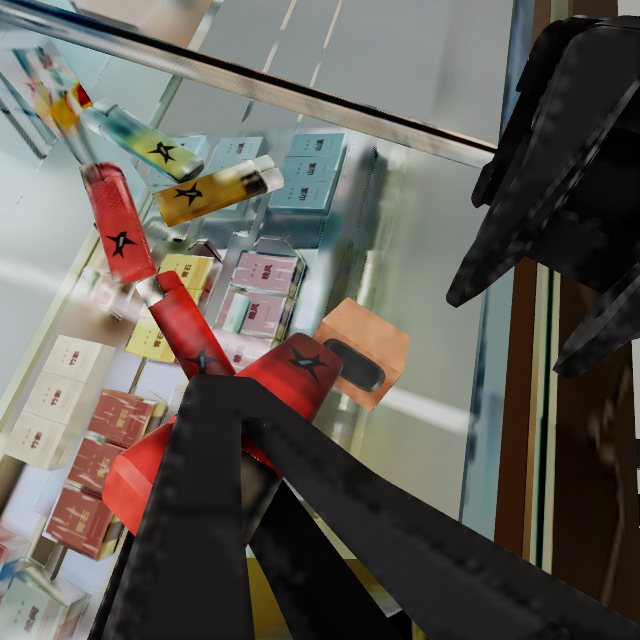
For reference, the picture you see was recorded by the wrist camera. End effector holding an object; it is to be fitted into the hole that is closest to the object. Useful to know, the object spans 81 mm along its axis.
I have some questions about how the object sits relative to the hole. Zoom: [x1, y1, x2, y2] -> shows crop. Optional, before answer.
[250, 270, 450, 470]
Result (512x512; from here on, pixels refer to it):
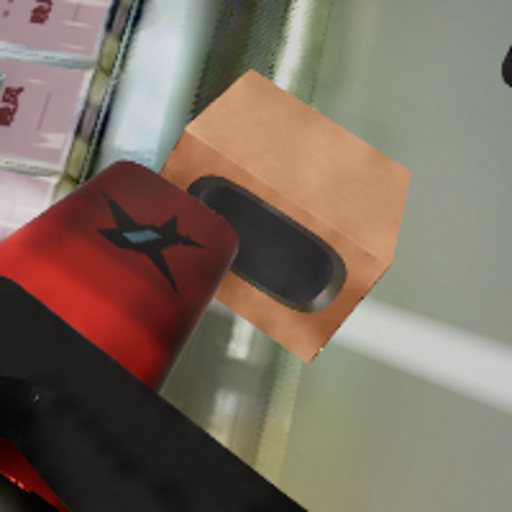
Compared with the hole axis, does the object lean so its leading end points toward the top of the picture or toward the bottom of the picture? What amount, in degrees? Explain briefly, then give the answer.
Leading end at [170, 213]
30 mm back along its center line: [99, 292]
If it were straight, that would be at [79, 317]
The difference has a component of 27.5 px toward the top of the picture
At about 7.46 px/mm, that's 27.5 / 7.46 = 3.7 mm
Its tail end leans asin(3.7 / 30) = 7° that way, so its leading end points toward the bottom of the picture
=> down, 7°
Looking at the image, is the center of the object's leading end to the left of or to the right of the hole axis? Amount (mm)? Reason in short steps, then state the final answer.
Leading end at [170, 213], hole at [258, 244]
Gap along the axis ≈ 14.8 mm
Pushed straight in, it lands at [201, 178]
Its miss has a component of 59.6 px left
Scale that way ≈ 5.73 px/mm
Offset = 59.6 / 5.73 = 10.4 mm
=> left, 10.4 mm
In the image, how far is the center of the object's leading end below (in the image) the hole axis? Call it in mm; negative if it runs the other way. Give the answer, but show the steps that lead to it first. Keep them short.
Leading end at [170, 213], hole at [258, 244]
Gap along the axis ≈ 14.8 mm
Pushed straight in, it lands at [201, 178]
Its miss has a component of 56.9 px toward the top of the picture
Scale that way ≈ 5.36 px/mm
Offset = 56.9 / 5.36 = 10.6 mm
=> -10.6
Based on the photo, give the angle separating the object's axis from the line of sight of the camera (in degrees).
24°
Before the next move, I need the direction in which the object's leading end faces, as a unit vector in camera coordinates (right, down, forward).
[0.26, -0.20, 0.94]
